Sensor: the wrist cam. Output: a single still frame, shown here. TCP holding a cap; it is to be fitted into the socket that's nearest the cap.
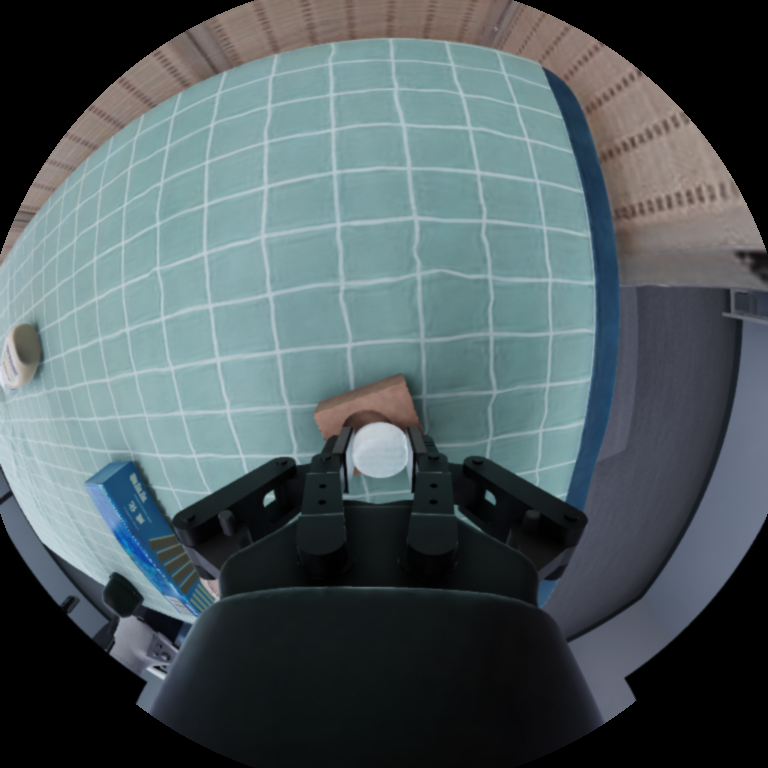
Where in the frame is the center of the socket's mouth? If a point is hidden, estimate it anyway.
(367, 435)
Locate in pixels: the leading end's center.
(380, 443)
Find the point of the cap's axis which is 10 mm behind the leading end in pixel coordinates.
(380, 455)
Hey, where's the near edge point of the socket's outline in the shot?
(367, 409)
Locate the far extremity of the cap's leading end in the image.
(380, 462)
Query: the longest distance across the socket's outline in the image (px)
54
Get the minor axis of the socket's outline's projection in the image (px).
48
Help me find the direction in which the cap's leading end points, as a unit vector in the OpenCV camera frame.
[-0.02, -0.48, 0.88]
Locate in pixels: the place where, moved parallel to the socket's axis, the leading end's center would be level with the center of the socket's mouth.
(379, 434)
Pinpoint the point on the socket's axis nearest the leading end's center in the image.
(367, 443)
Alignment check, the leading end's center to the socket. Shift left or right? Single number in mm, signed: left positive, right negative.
+7
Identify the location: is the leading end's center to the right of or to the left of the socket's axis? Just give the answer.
right
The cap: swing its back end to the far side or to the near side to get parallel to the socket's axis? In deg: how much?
13° to the near side
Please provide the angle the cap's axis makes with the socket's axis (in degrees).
13
